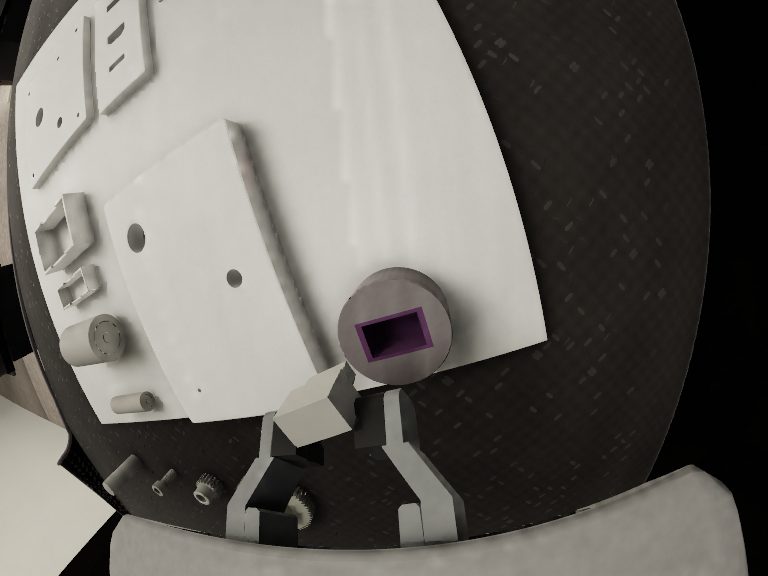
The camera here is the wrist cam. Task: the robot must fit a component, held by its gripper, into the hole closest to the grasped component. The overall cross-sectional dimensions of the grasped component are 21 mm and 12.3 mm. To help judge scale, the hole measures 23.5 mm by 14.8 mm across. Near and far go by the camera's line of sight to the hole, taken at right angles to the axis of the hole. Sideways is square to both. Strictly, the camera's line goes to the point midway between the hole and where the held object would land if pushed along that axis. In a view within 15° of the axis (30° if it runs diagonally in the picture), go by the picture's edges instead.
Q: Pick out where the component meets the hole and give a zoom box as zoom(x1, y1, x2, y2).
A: zoom(250, 240, 460, 450)
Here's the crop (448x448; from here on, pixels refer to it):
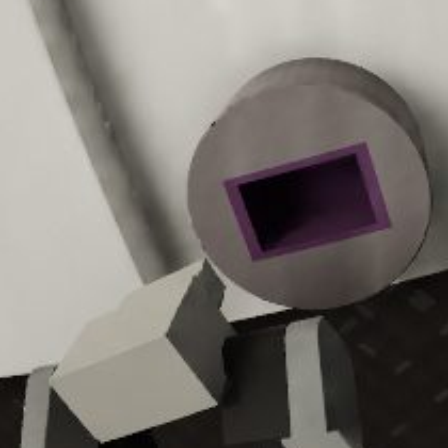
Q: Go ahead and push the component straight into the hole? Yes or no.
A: No. Twist the component 12° clockwise, as seen from its rear end. Move the component 15 mm right and 12 mm to the near side. Then push it straight in.
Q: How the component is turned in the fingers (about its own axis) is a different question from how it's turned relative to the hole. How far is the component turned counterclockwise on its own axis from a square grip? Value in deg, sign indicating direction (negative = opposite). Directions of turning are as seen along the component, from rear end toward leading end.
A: +12
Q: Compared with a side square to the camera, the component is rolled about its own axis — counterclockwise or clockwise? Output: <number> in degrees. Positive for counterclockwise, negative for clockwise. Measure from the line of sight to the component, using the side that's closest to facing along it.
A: -34
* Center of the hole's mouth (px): (307, 204)
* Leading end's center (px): (178, 296)
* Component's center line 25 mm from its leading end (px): (131, 390)
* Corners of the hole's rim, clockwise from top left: (237, 185), (355, 153), (377, 223), (262, 252)
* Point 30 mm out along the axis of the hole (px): (288, 281)
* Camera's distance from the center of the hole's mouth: 13.6 cm
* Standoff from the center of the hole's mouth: 27 mm
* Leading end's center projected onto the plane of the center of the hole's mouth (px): (213, 228)
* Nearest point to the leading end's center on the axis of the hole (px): (290, 271)
